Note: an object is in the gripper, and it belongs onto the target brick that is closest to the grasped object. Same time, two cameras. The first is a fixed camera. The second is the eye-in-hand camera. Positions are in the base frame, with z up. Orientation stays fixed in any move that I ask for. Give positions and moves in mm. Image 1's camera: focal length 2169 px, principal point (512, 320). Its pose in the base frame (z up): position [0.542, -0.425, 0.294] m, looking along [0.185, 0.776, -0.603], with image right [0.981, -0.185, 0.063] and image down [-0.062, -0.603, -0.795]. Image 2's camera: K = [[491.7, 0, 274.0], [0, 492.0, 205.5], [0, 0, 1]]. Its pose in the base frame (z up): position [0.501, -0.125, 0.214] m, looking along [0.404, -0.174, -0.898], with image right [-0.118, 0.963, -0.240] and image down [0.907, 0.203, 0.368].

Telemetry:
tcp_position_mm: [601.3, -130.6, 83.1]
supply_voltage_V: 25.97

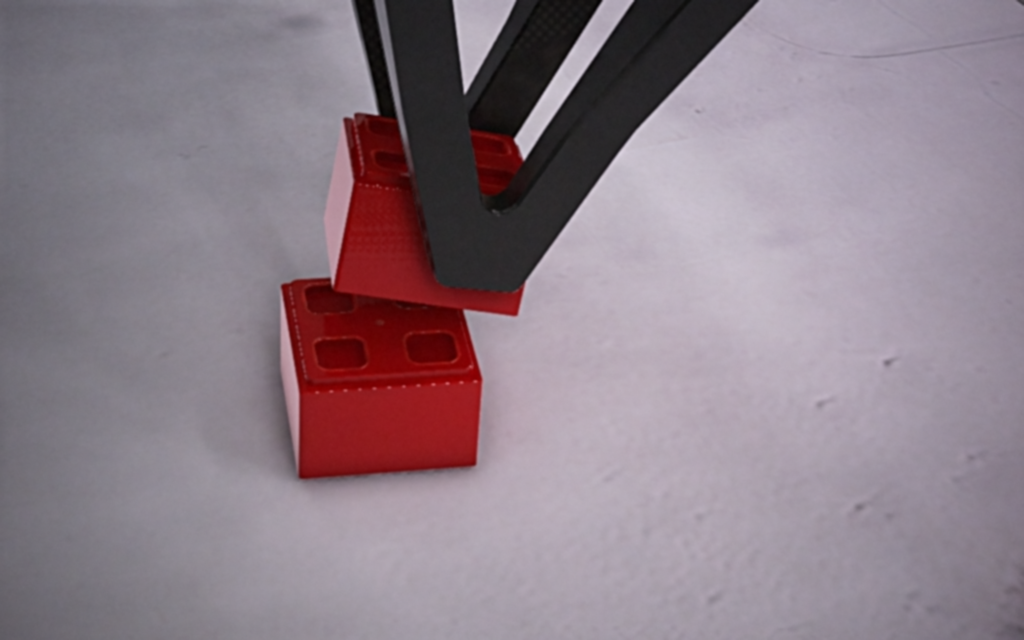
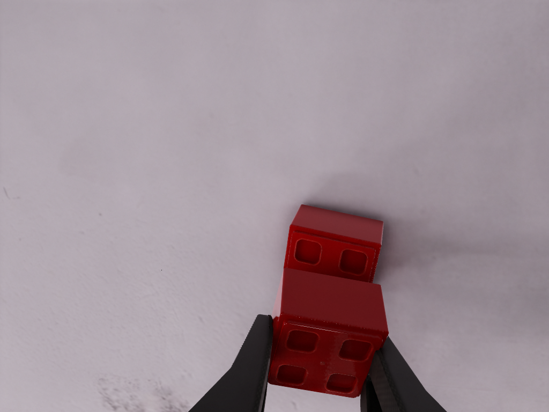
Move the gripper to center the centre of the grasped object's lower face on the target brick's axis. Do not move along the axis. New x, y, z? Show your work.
Now at [601.3, -130.6, 83.1]
Move by [-6.4, -0.9, 0.0]
x: 601.3 - 6.4 = 594.9
y: -130.6 - 0.9 = -131.5
z: 83.1 + 0.0 = 83.1
Answer: [594.9, -131.5, 83.1]
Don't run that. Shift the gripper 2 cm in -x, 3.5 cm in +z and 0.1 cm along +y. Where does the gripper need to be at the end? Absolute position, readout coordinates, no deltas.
[581.3, -129.6, 118.1]
